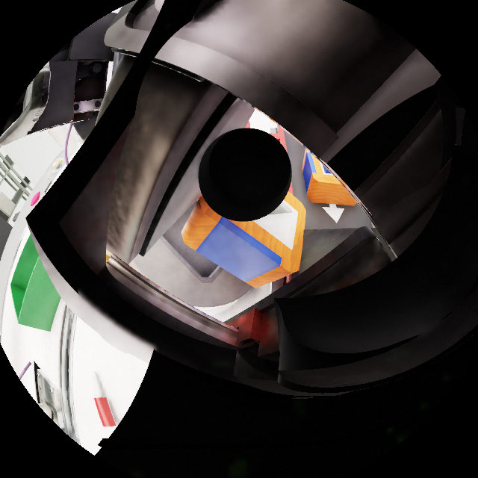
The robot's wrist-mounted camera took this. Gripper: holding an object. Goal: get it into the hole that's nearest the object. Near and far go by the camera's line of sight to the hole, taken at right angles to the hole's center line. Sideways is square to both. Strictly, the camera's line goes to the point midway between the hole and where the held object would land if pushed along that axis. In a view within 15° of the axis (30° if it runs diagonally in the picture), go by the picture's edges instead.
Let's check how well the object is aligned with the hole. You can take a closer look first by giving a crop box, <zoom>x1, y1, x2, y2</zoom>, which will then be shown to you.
<zoom>50, 120, 300, 370</zoom>
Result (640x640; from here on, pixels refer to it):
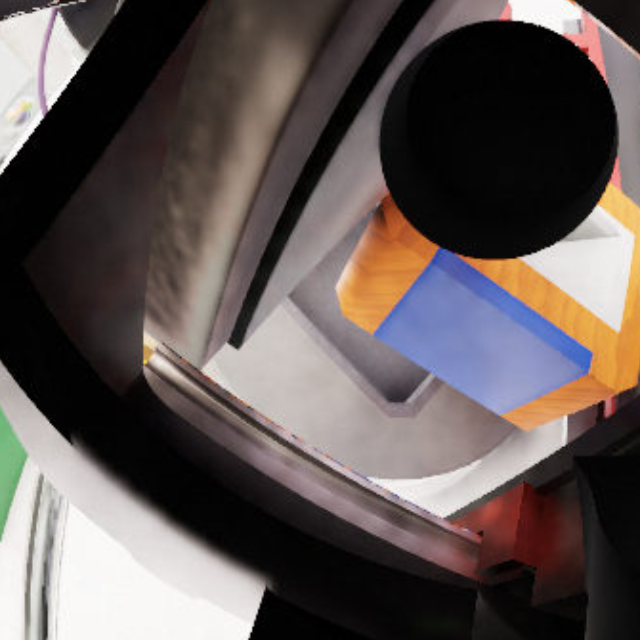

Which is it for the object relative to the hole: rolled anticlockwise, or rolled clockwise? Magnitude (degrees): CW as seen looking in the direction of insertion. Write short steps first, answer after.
Across its leading end, its midline runs from (386,219) to (568,346)
Matched to the hole, that would run from (401,205) to (559,365)
So it's rolled about 14° anticlockwise
Final answer: Anticlockwise, 14°

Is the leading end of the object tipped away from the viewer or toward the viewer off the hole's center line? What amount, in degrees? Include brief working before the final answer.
If it were straight, the object would be seen about 46° from end-on
It's seen about 43° from end-on
Its back end leans 46 - 43 = 3° toward the viewer, so its leading end points away from the viewer
Final answer: Away, 3°

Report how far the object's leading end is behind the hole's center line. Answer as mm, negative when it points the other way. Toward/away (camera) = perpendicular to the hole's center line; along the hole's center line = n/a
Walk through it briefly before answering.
Leading end at (481,285), hole at (390,280)
Gap along the axis ≈ 31.1 mm
Pushed straight in, it lands at (430,333)
Its miss has a component of 12.6 px toward the viewer
Scale that way ≈ 2.45 px/mm
Offset = 12.6 / 2.45 = 5.1 mm
Final answer: -5.1

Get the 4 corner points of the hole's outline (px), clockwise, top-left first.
(253,258), (385,179), (502,298), (401,414)

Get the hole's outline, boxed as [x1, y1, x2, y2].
[253, 179, 502, 414]

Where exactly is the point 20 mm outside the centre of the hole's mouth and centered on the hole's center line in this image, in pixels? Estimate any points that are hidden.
(416,246)

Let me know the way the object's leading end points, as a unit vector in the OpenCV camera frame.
[-0.50, 0.43, 0.75]

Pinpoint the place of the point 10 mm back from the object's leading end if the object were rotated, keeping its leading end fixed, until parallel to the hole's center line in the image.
(502,266)

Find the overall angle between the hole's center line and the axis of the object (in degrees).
3°
